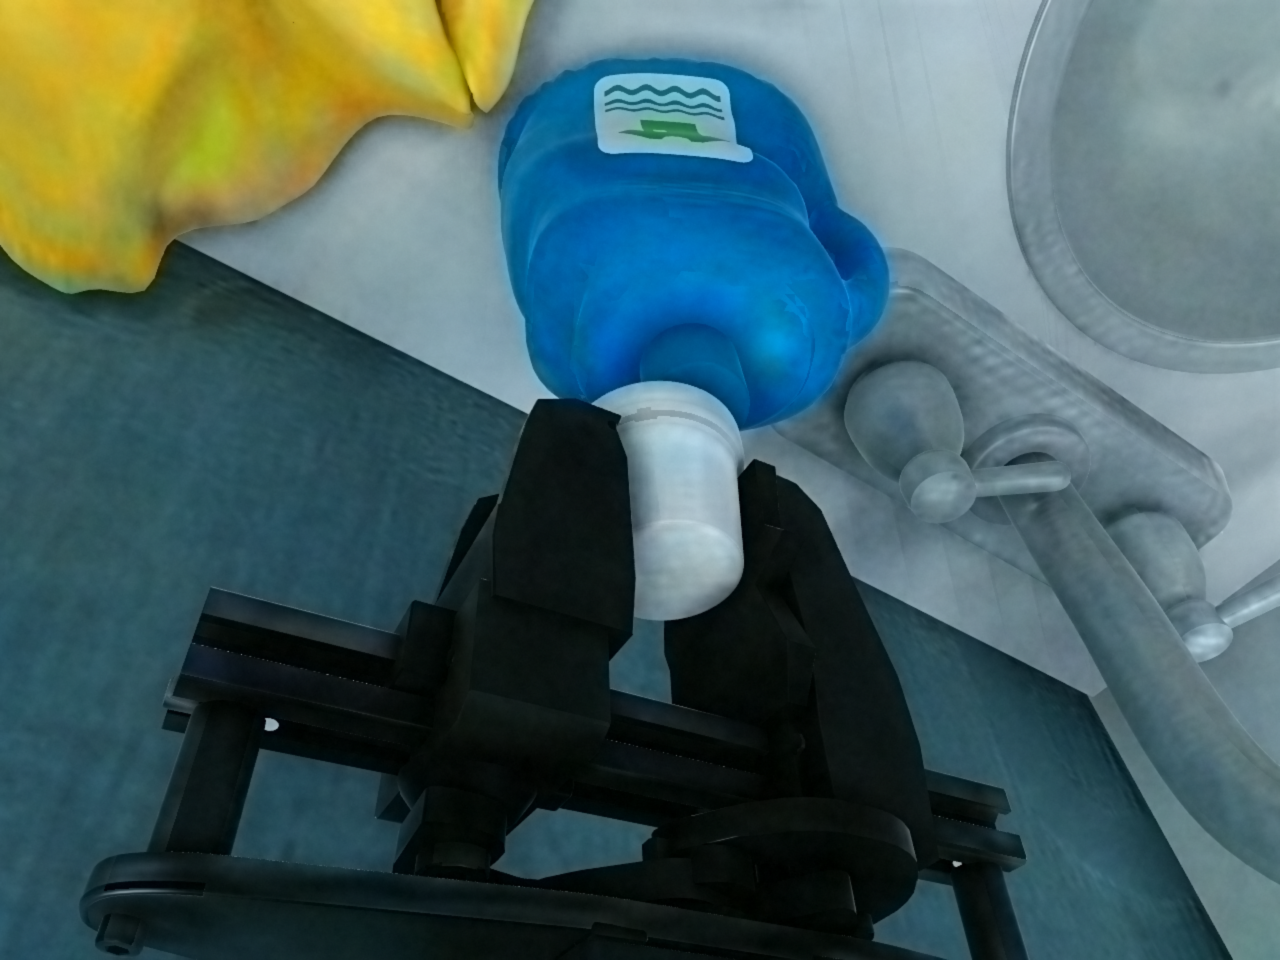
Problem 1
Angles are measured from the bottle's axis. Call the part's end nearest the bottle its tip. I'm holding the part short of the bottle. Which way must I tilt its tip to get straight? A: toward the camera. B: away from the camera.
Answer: B
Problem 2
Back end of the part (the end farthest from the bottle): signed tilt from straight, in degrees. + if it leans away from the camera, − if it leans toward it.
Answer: 7°
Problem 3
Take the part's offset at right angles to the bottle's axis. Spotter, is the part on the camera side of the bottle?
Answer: No
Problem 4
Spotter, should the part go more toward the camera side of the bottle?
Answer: Yes
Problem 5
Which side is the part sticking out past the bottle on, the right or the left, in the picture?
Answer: left
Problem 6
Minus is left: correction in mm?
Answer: 7 mm
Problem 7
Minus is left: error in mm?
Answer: -7 mm
